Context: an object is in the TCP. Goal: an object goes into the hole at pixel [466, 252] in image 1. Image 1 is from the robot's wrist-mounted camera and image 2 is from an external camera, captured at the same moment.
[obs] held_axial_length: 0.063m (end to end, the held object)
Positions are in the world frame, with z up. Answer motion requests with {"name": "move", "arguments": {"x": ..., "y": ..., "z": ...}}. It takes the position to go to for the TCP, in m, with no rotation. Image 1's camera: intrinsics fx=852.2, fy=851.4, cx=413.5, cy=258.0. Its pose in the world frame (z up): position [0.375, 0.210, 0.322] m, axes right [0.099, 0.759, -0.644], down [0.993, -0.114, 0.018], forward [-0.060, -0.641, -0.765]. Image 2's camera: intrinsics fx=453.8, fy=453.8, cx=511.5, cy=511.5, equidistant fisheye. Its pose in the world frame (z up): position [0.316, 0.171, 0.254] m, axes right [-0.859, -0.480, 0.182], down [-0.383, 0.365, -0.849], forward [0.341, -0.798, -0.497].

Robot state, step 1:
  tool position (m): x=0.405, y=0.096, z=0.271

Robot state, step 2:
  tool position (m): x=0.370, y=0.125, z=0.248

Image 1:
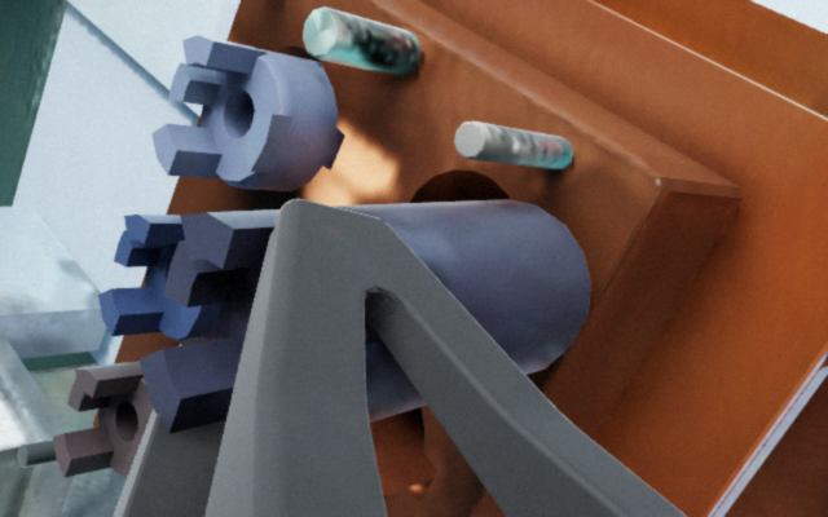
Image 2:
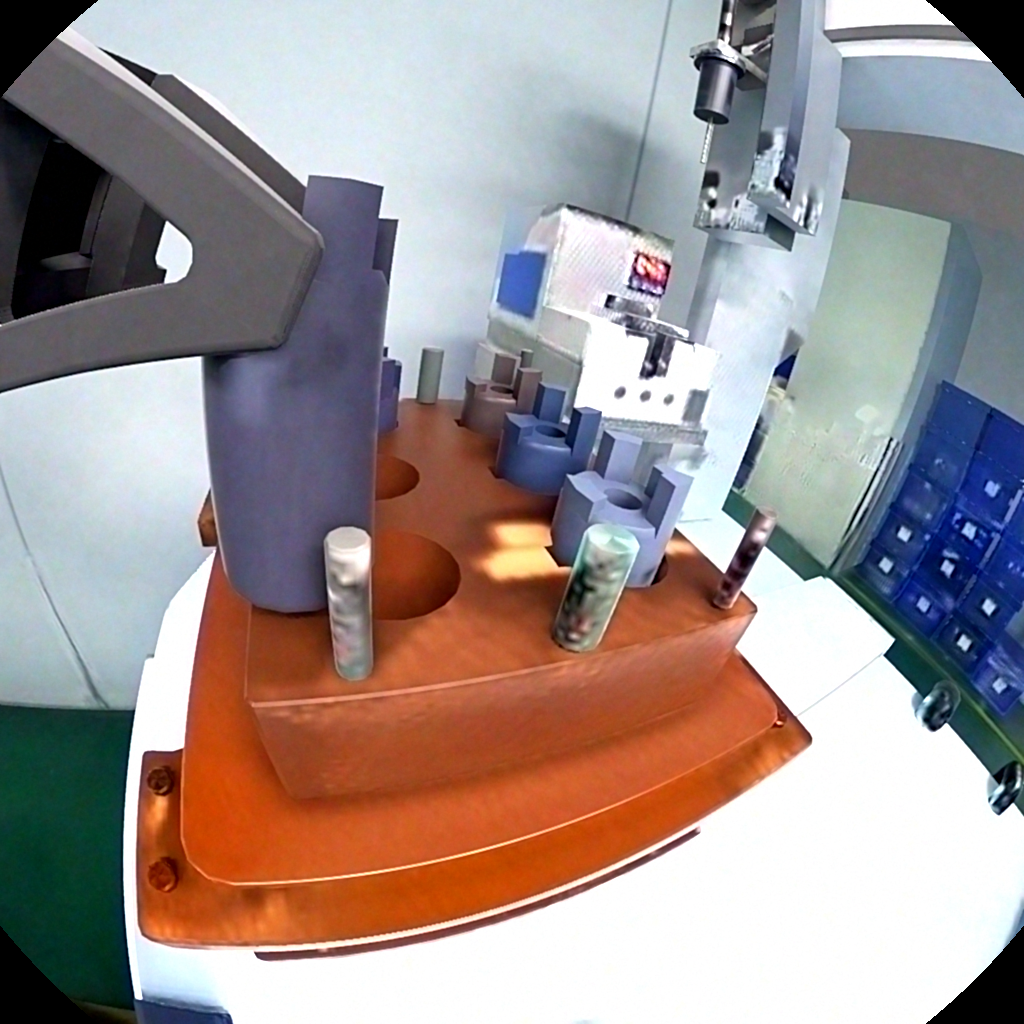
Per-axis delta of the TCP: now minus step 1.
x=-0.035, y=0.029, z=-0.023
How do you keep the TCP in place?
{"name": "move", "arguments": {"x": 0.370, "y": 0.125, "z": 0.248}}
